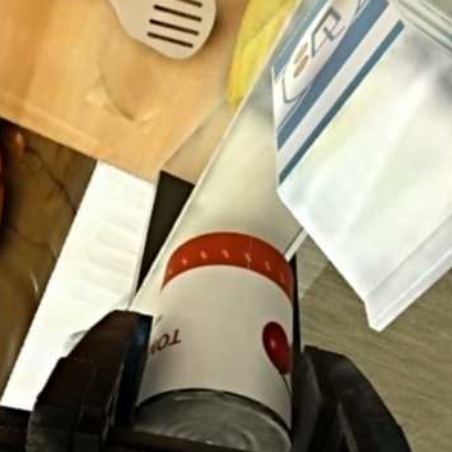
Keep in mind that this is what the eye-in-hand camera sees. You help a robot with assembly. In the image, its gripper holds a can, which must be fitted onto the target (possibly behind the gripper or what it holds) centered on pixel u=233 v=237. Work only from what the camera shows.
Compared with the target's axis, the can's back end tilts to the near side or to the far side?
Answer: far side
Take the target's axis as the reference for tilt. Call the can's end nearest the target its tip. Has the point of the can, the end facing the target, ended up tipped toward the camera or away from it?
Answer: Toward the camera
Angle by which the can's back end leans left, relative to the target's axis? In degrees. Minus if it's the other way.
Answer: 1
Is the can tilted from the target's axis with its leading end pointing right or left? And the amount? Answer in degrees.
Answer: 1° right
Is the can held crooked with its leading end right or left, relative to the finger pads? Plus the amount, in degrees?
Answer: 0°
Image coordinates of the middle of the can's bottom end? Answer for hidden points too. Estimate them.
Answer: [228, 279]
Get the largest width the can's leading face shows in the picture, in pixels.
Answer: 128
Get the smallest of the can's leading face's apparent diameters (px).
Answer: 89
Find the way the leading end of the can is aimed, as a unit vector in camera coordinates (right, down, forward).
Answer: [0.10, -0.68, 0.73]
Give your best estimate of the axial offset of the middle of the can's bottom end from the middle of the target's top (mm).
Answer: 24
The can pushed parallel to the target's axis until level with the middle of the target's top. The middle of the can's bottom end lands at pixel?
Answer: [232, 236]
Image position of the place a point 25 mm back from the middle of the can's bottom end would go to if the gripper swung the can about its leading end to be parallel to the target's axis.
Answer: [224, 333]
